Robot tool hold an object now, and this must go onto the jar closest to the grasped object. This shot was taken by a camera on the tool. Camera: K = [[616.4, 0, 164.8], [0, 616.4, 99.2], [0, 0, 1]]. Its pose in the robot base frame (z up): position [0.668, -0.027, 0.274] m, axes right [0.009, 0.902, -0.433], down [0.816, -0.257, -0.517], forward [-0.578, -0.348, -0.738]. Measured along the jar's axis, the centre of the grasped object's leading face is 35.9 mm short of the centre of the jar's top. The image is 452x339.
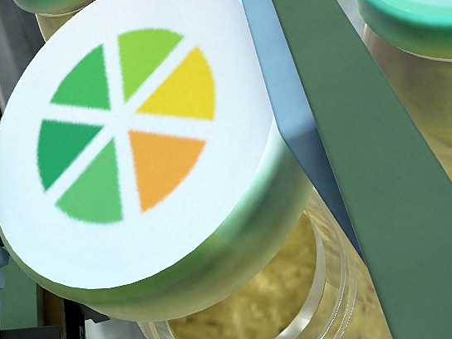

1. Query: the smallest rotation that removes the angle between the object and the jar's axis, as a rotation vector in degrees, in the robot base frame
[-4, -5, 0]
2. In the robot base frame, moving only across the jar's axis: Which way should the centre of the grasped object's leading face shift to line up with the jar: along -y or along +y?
-y
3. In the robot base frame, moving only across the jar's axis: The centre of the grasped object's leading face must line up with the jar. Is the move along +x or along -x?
+x
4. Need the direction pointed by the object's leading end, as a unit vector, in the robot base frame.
[-0.08, 0.08, -0.99]
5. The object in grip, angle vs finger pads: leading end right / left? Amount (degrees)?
1.7° right
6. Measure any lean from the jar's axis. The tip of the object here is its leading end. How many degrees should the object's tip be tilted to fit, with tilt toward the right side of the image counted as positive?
-4.4°
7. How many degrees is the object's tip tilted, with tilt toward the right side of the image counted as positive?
4.4°
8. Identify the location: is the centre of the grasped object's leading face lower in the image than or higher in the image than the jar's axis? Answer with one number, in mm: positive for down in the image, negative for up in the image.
-4.3
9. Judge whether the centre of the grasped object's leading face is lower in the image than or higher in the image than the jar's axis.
higher
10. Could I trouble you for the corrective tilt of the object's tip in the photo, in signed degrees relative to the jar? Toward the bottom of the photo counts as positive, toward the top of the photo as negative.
+4.7°
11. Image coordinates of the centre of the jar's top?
[221, 255]
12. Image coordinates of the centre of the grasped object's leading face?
[162, 151]
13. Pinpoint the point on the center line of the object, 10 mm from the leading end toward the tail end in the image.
[129, 126]
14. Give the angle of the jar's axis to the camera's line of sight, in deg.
28.7
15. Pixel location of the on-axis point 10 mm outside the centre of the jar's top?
[201, 237]
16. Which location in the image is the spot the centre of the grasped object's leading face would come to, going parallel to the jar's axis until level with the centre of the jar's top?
[239, 231]
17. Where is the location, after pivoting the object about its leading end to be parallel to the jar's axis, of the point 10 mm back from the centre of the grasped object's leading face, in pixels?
[133, 120]
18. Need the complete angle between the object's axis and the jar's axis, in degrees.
6.4
